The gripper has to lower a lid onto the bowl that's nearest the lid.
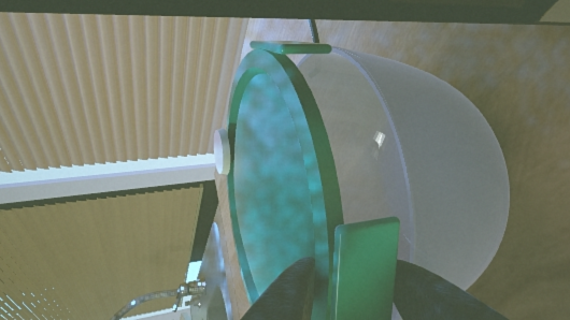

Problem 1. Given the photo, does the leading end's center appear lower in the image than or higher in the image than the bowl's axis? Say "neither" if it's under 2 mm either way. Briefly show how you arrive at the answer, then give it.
Leading end at (306, 194), bowl at (322, 191)
Gap along the axis ≈ 6.1 mm
Pushed straight on, it lands at (317, 193)
Its miss has a component of 1.7 px toward the bottom of the picture
Scale that way ≈ 2.05 px/mm
Offset = 1.7 / 2.05 = 0.8 mm
Final answer: neither
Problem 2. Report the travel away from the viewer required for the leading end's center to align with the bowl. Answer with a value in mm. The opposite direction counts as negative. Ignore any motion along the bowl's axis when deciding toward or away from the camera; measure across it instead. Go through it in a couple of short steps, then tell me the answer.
Leading end at (306, 194), bowl at (322, 191)
Gap along the axis ≈ 6.1 mm
Pushed straight on, it lands at (317, 193)
Its miss has a component of 5.9 px away from the viewer
Scale that way ≈ 0.82 px/mm
Offset = 5.9 / 0.82 = 7.2 mm
Final answer: -7.2
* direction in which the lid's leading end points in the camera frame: [0.94, -0.07, 0.34]
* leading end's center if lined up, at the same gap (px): (311, 192)
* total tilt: 1 degree
